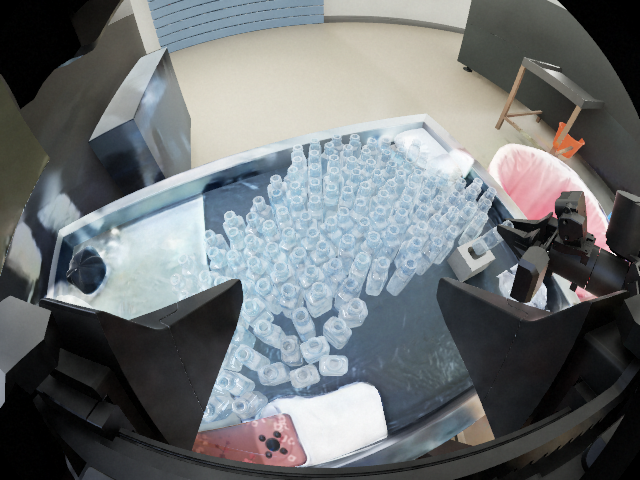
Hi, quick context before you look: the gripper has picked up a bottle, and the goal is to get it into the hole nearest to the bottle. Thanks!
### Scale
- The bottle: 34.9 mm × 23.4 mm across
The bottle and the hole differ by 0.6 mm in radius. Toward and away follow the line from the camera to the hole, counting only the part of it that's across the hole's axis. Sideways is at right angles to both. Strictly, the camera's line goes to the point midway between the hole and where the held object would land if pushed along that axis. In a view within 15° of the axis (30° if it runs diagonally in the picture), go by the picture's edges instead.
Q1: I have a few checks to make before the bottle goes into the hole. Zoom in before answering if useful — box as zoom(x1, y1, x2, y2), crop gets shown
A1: zoom(440, 190, 540, 290)
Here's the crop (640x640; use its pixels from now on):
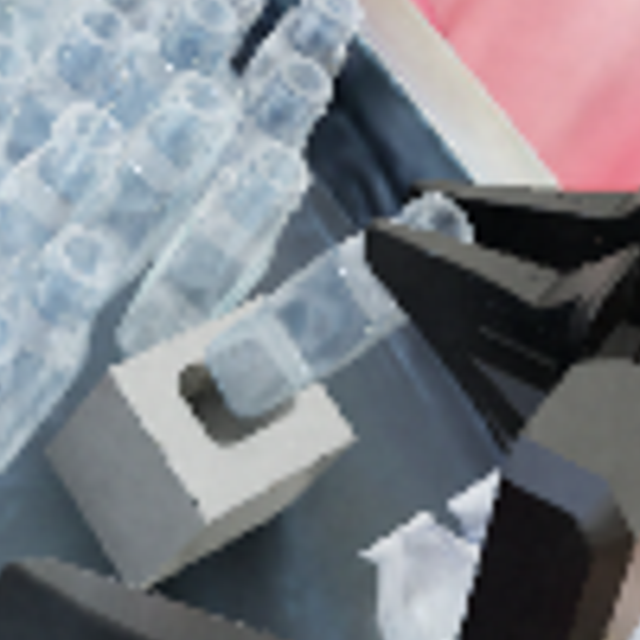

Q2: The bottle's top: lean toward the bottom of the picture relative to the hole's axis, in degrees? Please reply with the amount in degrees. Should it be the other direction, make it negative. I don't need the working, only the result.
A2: 9

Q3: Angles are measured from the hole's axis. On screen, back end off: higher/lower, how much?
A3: Lower, 9°

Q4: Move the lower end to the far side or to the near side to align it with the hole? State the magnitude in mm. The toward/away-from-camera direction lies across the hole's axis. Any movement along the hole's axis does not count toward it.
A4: Hard to tell from this view: somewhere between 8 mm to the near side and 2 mm to the far side. A closer look or another angle would help.

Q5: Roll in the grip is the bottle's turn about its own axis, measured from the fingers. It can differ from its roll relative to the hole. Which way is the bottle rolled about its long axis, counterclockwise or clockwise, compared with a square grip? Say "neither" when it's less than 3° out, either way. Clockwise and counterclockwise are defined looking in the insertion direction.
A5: clockwise

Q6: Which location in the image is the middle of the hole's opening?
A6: (238, 391)

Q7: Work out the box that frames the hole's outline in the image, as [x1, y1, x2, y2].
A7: [177, 339, 296, 445]

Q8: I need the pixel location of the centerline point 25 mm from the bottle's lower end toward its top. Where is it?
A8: (310, 329)

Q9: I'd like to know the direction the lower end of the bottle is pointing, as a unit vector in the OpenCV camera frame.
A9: [-0.07, 0.41, 0.91]

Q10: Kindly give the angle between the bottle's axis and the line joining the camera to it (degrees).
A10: 44

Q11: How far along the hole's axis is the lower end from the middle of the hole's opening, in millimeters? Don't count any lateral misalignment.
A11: 5 mm

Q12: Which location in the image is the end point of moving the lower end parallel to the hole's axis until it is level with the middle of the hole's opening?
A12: (247, 377)
